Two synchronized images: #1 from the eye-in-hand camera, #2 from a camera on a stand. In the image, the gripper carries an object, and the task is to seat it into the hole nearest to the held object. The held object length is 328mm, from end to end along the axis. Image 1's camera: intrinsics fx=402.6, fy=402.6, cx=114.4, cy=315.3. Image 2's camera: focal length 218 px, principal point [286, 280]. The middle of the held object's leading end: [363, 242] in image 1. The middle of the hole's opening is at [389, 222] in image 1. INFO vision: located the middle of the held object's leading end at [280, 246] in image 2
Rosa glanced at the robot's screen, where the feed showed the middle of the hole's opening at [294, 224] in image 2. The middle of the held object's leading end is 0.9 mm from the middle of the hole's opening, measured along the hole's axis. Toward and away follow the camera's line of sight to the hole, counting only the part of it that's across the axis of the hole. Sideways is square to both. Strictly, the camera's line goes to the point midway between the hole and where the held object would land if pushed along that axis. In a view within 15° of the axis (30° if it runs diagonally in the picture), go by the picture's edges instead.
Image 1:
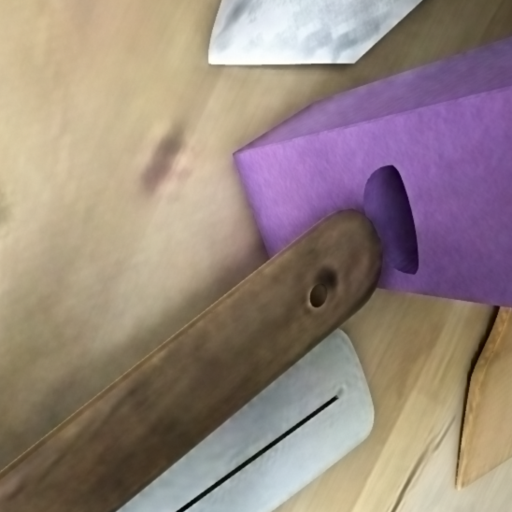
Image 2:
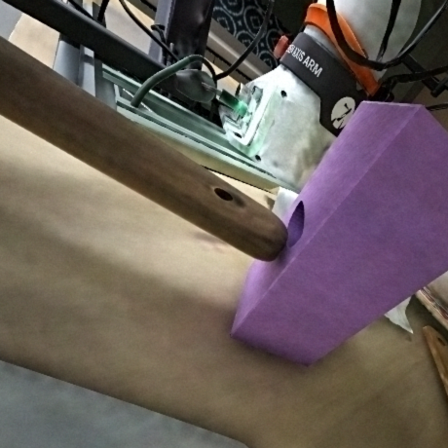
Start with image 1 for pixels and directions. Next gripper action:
Move the object 9.3 mm to the near side. Then guide it straight in.
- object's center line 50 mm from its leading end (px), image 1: [227, 351]
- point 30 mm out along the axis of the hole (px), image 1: [303, 288]
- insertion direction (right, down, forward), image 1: [0.80, -0.56, 0.21]
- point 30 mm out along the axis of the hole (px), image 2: [215, 175]
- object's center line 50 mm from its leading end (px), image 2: [131, 156]
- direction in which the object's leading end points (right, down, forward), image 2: [0.83, 0.45, 0.33]
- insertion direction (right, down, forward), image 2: [0.84, 0.44, 0.32]
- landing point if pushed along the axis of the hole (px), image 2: [282, 247]
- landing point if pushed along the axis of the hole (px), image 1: [365, 241]
